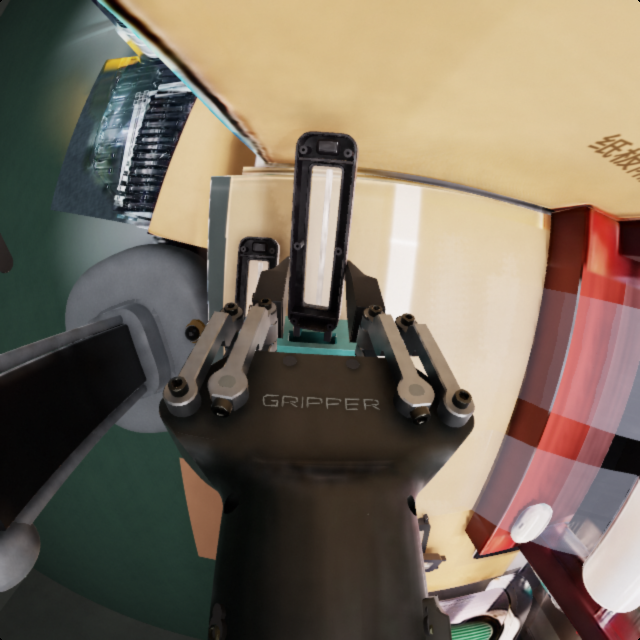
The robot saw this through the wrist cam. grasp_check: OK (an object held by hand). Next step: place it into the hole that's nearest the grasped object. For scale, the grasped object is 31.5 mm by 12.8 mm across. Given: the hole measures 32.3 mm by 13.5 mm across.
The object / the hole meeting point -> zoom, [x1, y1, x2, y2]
[210, 160, 430, 380]
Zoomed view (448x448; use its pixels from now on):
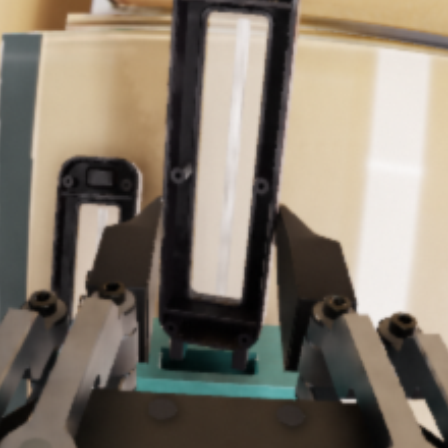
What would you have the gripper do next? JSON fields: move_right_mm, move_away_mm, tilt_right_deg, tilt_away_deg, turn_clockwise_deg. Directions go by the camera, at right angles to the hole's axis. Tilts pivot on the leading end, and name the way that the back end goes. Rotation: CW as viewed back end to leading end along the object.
{"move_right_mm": 0.0, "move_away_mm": 5.2, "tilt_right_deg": 0, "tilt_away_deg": 0, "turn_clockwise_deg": -11}
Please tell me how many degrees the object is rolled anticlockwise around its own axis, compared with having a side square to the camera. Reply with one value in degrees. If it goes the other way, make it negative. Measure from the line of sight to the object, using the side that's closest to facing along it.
-9
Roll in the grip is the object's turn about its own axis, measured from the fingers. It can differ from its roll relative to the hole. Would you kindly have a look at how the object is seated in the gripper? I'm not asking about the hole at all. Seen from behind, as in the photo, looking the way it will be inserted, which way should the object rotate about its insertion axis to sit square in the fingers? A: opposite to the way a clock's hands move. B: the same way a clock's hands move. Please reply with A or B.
A
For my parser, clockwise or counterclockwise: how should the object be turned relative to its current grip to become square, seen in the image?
counterclockwise
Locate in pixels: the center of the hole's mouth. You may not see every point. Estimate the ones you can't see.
[208, 361]
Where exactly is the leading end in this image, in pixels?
[209, 358]
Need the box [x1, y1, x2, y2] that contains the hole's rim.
[157, 347, 258, 376]
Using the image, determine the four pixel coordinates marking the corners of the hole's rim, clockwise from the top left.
[161, 347], [256, 353], [258, 376], [157, 369]
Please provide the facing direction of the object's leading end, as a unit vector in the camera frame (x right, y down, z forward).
[-0.08, 0.86, 0.50]
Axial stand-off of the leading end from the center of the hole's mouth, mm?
4.5 mm
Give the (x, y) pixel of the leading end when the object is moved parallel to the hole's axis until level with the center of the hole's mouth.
[208, 370]
